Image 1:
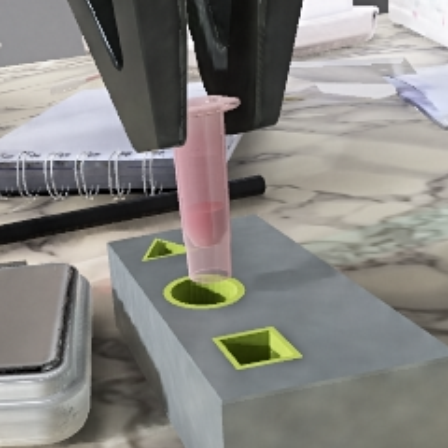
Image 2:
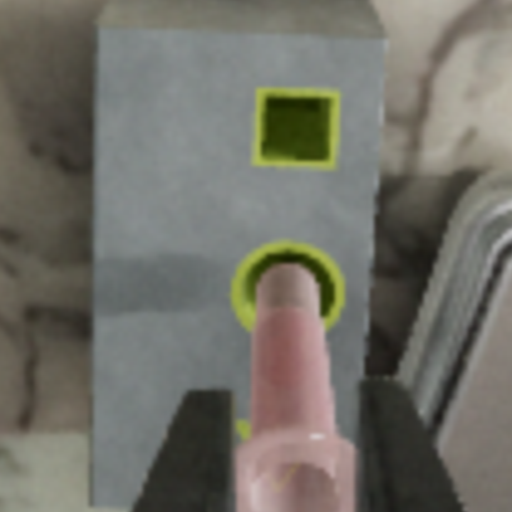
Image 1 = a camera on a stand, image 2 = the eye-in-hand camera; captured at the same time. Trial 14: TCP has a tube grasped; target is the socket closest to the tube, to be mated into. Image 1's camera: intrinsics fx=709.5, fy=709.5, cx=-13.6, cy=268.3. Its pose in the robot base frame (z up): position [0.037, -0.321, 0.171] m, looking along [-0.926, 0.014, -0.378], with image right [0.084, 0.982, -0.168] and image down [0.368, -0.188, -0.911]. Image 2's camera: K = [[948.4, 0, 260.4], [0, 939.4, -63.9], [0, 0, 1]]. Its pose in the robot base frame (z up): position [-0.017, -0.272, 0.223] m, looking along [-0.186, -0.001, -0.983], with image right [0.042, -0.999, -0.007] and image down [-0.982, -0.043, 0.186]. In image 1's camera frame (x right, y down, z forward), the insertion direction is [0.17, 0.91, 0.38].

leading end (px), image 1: (210, 275)
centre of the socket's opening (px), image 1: (203, 290)
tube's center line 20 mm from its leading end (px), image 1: (201, 172)
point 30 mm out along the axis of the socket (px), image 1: (194, 141)
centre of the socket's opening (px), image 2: (287, 293)
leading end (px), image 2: (286, 290)
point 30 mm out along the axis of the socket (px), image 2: (294, 455)
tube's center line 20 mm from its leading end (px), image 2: (291, 403)
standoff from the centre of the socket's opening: 4.6 mm
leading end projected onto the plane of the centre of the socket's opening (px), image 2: (286, 270)
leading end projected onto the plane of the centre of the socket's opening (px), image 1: (211, 297)
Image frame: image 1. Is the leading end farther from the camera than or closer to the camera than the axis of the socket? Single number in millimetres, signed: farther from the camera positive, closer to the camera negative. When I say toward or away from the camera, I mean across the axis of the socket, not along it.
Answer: -3.0
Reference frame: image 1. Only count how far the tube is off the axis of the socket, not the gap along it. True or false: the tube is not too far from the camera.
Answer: True
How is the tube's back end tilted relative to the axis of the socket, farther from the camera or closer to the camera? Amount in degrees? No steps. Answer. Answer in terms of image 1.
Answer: 4 deg farther
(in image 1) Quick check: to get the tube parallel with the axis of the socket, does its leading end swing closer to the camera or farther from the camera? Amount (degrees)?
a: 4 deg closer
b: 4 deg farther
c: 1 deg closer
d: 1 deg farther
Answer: b
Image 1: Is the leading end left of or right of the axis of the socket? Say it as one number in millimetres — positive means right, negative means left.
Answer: +1.5
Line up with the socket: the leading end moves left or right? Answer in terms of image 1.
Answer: left
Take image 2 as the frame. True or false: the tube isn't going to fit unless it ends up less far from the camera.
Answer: False
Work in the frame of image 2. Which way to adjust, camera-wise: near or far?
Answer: Far.
